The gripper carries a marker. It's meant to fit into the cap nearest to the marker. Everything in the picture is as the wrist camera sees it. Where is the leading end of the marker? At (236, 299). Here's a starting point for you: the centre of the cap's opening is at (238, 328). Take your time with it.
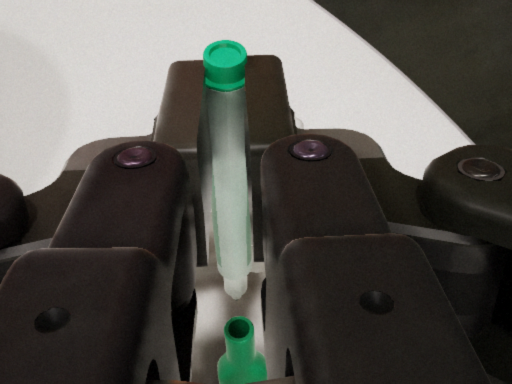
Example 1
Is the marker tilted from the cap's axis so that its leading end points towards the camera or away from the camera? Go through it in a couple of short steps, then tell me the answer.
If it were straight, the marker would be seen about 33° from end-on
It's seen about 27° from end-on
Its rear end leans 33 - 27 = 6° towards the camera, so its leading end points away from the camera
Answer: Away
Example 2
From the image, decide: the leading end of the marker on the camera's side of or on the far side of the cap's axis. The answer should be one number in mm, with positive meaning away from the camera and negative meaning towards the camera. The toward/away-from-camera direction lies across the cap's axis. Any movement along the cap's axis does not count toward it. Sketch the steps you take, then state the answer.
Leading end at (236, 299), cap at (238, 328)
Gap along the axis ≈ 15.3 mm
Pushed straight in, it lands at (238, 324)
Its miss has a component of 4.6 px away from the camera
Scale that way ≈ 2.65 px/mm
Offset = 4.6 / 2.65 = 1.7 mm
Answer: 1.7
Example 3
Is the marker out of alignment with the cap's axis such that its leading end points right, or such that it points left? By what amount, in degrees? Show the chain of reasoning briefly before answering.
Leading end at (236, 299)
50 mm back along its center line: (231, 205)
If it were straight, that would be at (226, 191)
The difference has a component of 3.9 px right
At about 4.03 px/mm, that's 3.9 / 4.03 = 1.0 mm
Its rear end leans asin(1.0 / 50) = 1° that way, so its leading end points left
Answer: Left, 1°
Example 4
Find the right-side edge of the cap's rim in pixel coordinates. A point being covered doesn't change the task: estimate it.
(249, 327)
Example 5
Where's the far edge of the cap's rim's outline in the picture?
(238, 319)
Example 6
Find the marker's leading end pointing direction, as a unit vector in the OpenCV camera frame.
[0.00, 0.61, 0.79]
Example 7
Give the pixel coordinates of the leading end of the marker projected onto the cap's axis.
(236, 304)
